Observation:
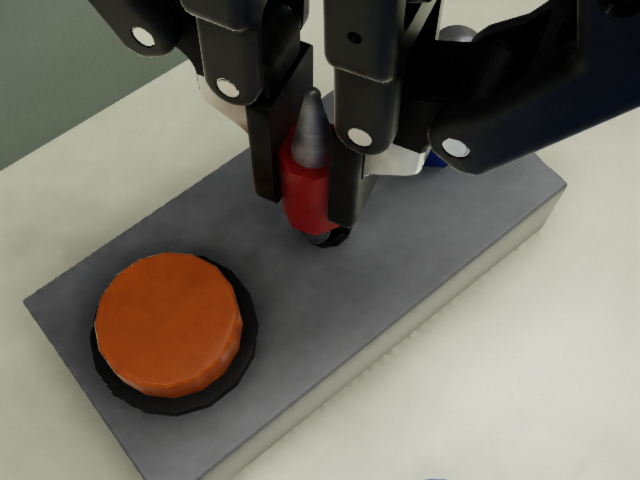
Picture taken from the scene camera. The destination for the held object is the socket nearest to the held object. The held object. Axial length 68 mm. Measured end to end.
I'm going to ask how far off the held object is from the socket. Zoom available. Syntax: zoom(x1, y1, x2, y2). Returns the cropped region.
zoom(250, 190, 360, 300)
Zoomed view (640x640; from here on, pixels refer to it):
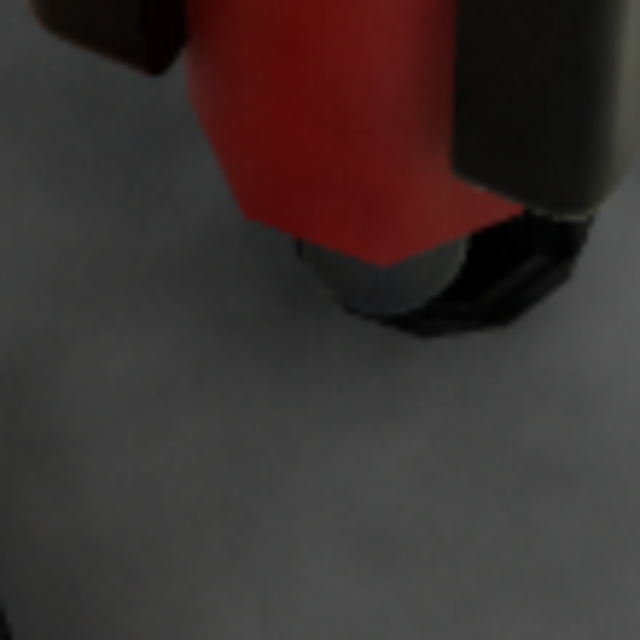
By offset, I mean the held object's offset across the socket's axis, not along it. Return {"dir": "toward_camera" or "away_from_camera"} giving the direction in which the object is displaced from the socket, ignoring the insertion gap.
{"dir": "toward_camera"}
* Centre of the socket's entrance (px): (440, 196)
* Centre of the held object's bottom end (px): (385, 272)
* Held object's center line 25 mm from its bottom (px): (378, 21)
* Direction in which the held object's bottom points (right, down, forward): [0.01, 0.43, 0.90]
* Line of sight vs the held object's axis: 26 deg
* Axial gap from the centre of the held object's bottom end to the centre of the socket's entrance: 1.2 mm
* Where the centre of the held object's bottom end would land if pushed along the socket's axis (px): (385, 283)
